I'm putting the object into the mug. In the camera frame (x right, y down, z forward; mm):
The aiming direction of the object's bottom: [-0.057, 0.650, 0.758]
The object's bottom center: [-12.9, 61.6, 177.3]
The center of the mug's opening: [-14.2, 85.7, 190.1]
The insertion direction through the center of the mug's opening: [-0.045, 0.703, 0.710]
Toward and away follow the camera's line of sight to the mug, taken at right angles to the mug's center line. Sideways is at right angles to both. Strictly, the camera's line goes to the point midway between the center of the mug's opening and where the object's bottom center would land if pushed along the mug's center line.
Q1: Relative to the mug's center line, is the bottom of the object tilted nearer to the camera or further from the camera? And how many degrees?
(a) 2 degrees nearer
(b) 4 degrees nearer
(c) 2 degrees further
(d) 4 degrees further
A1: d

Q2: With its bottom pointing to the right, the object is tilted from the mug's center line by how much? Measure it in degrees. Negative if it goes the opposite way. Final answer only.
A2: 0

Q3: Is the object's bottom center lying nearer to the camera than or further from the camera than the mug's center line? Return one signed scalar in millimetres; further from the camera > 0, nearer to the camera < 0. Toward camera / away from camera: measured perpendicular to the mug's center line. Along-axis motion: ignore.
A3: +8.1

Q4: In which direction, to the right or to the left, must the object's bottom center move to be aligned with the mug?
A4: Left
